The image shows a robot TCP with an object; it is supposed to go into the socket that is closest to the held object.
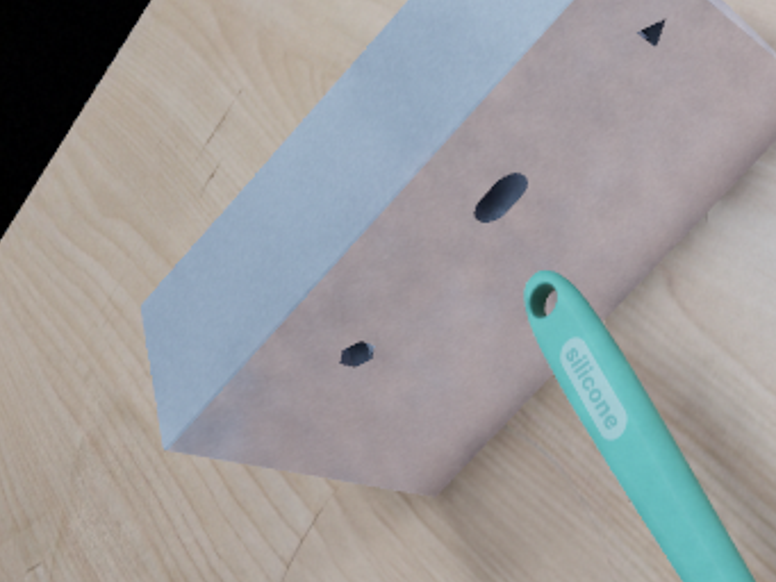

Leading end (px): (535, 276)
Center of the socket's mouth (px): (501, 198)
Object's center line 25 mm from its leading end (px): (587, 362)
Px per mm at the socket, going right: 4.2
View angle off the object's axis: 56°
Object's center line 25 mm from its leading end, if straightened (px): (580, 358)

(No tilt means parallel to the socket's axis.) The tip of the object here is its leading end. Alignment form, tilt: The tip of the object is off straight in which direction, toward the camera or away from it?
The tip is off straight by 6° toward the camera.

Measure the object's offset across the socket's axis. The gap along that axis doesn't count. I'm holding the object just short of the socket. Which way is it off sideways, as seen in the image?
Left.

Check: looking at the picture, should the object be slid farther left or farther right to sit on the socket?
Farther right

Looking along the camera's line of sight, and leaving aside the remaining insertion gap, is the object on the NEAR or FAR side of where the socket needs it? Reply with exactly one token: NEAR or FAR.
NEAR

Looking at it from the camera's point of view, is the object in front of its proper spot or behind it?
front

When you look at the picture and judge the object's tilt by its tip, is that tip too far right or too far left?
The tip is too far left.
